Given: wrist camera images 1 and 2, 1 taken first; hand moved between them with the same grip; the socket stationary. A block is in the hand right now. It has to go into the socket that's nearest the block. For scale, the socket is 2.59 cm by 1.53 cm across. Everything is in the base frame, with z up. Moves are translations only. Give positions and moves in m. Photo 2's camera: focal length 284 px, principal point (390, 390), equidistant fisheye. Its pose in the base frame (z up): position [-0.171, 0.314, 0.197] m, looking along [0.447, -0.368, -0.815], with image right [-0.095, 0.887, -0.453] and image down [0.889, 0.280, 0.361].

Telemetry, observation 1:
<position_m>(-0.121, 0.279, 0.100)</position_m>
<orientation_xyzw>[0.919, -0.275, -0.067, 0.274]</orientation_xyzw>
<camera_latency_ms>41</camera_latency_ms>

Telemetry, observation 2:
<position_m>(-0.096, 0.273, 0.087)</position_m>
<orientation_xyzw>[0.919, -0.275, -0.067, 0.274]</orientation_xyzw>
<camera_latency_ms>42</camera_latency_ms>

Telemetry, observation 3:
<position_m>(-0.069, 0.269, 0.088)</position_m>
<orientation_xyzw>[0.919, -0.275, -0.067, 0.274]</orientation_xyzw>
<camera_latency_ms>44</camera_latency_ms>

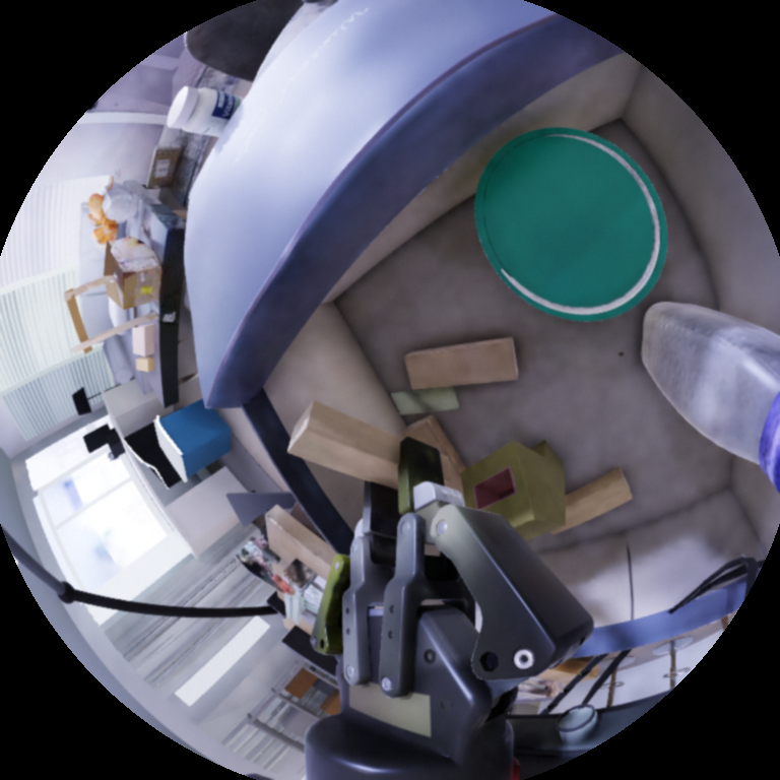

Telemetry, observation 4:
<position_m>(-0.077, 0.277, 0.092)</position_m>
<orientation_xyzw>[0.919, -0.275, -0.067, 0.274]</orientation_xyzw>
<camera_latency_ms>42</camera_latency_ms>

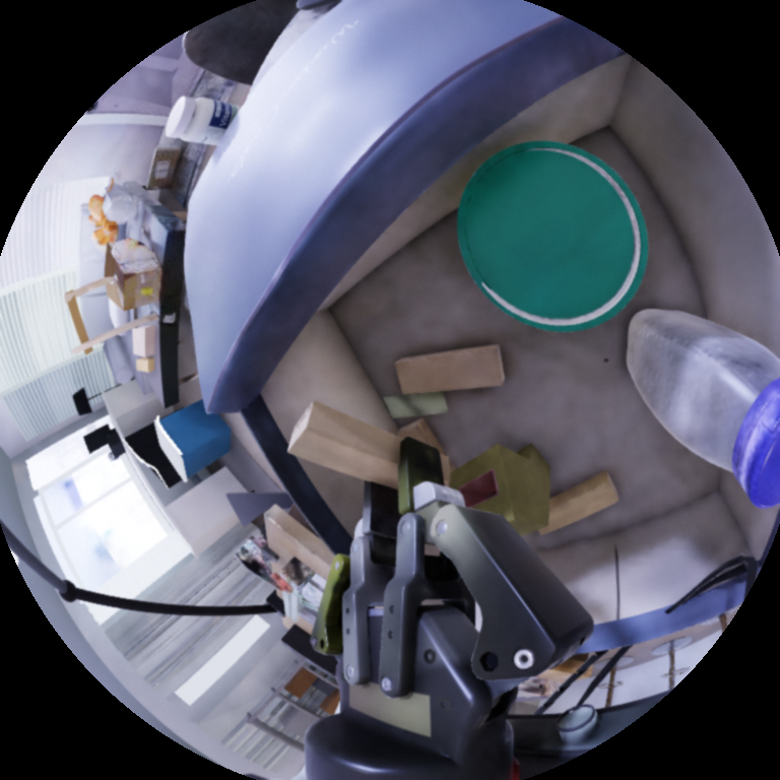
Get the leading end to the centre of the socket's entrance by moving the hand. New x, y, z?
(-0.065, 0.302, 0.077)

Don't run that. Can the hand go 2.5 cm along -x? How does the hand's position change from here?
(-0.025, 0.000, 0.000)
